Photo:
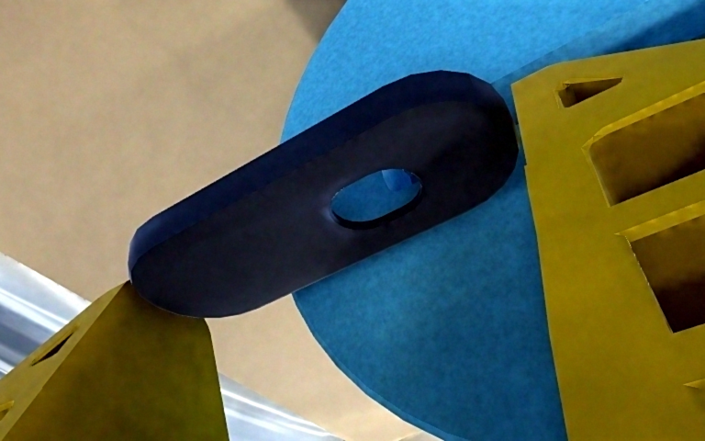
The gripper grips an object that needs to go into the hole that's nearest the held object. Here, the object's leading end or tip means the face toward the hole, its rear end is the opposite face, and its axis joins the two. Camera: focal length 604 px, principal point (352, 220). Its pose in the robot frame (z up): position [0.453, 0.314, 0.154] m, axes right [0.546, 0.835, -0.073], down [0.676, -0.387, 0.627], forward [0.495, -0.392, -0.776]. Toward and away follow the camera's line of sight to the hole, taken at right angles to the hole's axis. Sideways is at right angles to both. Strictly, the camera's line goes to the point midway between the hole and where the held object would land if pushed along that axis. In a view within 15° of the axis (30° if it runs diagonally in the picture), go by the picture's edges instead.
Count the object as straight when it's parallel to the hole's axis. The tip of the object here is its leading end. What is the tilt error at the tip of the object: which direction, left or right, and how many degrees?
Left, 4°
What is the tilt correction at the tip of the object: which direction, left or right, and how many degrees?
Right, 4°
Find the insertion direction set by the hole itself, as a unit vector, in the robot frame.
[0.92, 0.00, -0.38]
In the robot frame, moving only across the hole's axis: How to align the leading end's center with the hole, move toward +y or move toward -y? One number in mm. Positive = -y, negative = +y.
-29.7
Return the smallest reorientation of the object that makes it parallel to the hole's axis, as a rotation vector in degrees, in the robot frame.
[1, 5, 2]
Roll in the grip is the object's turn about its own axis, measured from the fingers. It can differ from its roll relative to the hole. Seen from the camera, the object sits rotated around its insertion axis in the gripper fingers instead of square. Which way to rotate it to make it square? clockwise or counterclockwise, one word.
clockwise
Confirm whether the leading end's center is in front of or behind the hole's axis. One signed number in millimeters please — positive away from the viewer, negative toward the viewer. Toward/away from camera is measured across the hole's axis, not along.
-7.4
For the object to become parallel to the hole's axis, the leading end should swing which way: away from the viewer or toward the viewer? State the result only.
away
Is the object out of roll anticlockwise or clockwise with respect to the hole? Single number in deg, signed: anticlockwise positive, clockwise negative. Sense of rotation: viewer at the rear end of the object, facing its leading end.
+2
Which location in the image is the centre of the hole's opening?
(553, 82)
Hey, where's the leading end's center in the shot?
(355, 253)
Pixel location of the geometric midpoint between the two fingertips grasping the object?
(323, 210)
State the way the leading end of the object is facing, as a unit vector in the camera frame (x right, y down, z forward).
[0.51, 0.47, 0.72]
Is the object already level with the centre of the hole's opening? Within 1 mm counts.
no
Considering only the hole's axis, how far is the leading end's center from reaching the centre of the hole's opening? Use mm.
9.7 mm
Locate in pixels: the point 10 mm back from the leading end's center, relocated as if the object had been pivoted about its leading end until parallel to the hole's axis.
(310, 223)
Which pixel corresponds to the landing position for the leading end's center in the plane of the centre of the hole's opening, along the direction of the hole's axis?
(392, 277)
